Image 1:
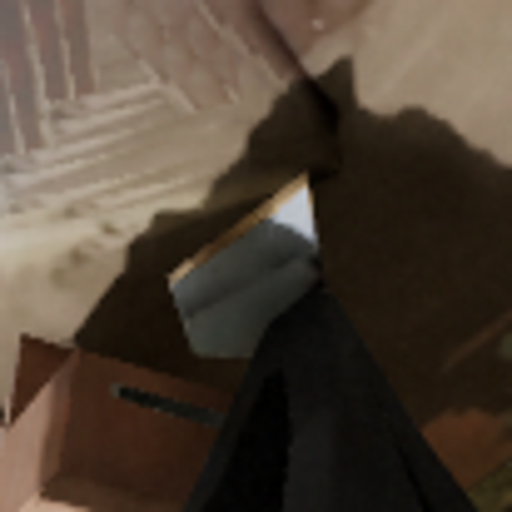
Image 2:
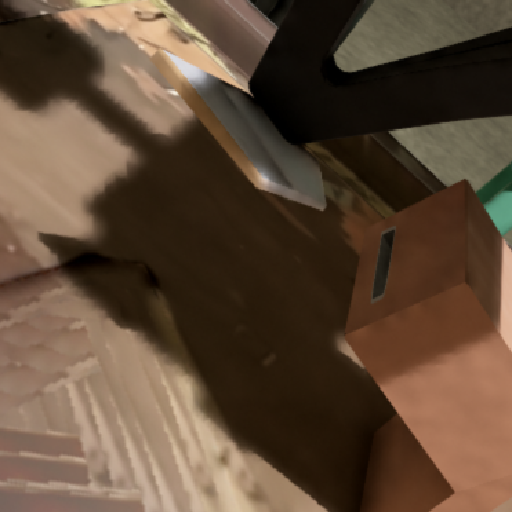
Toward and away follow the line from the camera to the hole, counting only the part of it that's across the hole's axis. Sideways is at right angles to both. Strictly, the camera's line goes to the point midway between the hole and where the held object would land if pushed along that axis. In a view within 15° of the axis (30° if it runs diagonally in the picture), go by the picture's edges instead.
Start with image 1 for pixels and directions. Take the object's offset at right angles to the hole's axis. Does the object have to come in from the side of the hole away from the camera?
No
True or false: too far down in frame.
False
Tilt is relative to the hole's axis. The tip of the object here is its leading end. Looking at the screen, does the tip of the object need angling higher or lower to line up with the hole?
Higher
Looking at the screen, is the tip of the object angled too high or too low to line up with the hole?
Too low
